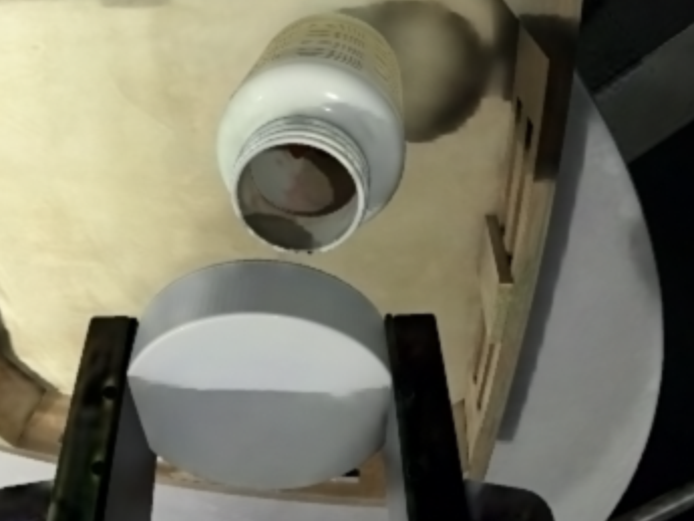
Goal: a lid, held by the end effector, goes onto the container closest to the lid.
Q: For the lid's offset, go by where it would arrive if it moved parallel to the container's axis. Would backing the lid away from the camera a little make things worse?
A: No
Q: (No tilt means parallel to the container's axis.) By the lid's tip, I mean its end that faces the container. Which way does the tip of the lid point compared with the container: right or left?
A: Left
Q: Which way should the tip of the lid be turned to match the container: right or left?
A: Right
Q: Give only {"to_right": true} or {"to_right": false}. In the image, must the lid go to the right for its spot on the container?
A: {"to_right": false}
